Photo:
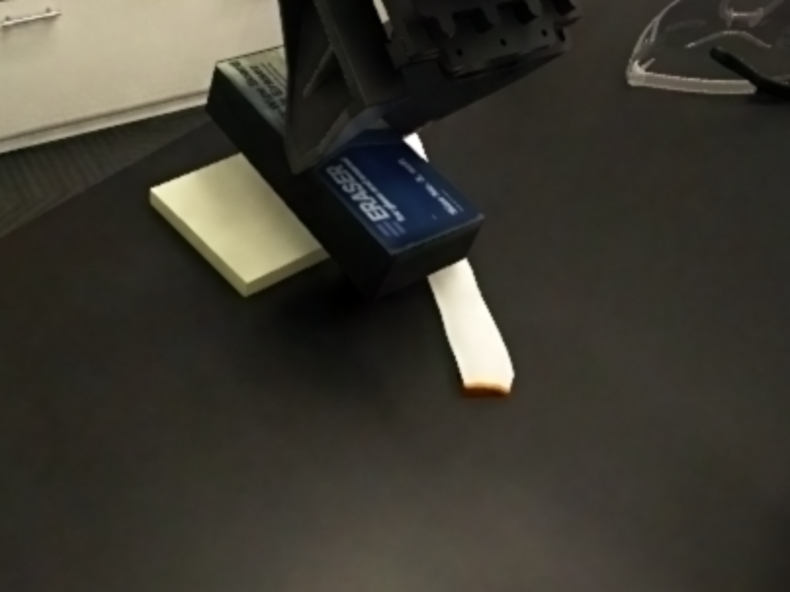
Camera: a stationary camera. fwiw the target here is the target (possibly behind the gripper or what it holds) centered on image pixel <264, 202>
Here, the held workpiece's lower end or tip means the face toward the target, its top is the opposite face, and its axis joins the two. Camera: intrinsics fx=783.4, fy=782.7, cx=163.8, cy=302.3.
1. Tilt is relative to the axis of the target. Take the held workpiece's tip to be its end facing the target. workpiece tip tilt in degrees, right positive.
-9.7
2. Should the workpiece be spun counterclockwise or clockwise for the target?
Counterclockwise
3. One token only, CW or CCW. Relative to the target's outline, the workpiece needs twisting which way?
CCW
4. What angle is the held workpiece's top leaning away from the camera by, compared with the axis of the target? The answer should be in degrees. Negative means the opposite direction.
-5.0
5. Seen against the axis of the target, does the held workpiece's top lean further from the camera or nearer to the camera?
nearer
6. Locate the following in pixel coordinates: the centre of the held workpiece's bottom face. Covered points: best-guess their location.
x=327, y=181
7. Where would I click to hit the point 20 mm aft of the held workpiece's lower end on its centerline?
x=340, y=147
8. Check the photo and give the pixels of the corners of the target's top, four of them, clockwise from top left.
x=149, y=188, x=279, y=136, x=386, y=217, x=246, y=284
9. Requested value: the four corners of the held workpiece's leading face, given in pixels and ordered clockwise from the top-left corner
x=203, y=110, x=294, y=85, x=466, y=261, x=369, y=302
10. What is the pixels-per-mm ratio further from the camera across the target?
1.3
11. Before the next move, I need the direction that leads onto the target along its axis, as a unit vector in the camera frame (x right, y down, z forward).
[0.04, 0.70, 0.71]
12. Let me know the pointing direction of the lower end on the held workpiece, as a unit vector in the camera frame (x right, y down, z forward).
[-0.11, 0.61, 0.78]
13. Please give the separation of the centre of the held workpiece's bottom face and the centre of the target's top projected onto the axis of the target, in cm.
1.38 cm
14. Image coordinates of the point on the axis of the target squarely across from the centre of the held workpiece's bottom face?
x=265, y=178
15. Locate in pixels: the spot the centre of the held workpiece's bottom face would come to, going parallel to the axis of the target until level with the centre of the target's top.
x=324, y=205
